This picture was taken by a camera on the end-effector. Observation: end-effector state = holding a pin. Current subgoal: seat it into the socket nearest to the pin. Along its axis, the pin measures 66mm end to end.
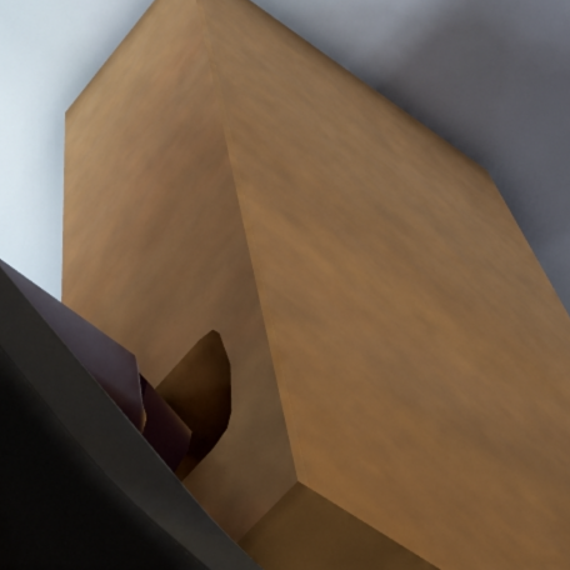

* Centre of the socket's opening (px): (181, 417)
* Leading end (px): (162, 458)
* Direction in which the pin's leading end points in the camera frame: [0.76, 0.57, 0.32]
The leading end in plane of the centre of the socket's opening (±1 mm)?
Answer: Yes
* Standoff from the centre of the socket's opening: 0 mm
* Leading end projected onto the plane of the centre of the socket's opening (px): (166, 460)
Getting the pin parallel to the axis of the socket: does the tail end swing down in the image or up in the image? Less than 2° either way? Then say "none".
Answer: Down
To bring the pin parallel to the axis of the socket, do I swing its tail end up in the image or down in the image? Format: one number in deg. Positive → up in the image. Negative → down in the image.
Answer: -3.1
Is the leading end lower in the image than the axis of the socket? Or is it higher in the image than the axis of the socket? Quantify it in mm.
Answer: 3 mm lower
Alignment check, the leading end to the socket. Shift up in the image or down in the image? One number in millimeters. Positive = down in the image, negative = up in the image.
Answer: -3
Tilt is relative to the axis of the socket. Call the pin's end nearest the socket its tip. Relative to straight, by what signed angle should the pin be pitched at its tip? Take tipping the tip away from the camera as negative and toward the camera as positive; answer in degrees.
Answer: +4.5°
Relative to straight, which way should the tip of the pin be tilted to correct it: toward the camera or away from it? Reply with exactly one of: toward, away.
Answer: toward
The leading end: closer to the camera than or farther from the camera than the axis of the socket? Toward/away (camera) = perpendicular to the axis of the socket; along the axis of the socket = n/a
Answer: Closer
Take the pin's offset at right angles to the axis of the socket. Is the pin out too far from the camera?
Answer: No
